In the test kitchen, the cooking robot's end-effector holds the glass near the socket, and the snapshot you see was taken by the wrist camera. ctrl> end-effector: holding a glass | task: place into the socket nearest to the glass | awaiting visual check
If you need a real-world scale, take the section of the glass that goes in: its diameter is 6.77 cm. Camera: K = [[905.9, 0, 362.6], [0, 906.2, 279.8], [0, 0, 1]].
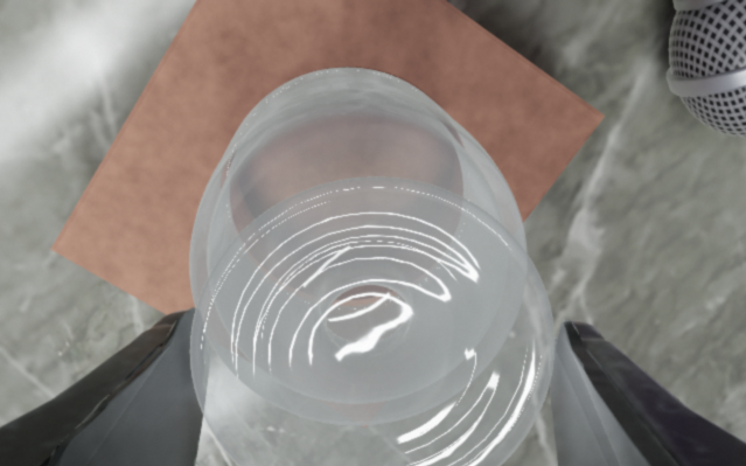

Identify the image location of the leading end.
x=347, y=195

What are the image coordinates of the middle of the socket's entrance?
x=348, y=189

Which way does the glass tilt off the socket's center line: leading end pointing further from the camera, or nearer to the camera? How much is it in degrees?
Further, 4 degrees

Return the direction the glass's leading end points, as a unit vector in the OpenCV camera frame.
[-0.05, -0.30, 0.95]

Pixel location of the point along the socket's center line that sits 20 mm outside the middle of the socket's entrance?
x=350, y=209

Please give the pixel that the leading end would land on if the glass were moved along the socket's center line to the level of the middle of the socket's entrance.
x=344, y=171

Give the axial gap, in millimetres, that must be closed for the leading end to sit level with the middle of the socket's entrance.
24.9 mm

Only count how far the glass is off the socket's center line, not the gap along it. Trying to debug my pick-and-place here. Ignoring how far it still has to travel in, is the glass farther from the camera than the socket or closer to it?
Closer

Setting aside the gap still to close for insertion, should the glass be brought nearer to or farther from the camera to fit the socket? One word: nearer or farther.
farther

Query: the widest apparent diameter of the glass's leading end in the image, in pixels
251 px

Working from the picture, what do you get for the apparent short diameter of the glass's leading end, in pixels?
245 px
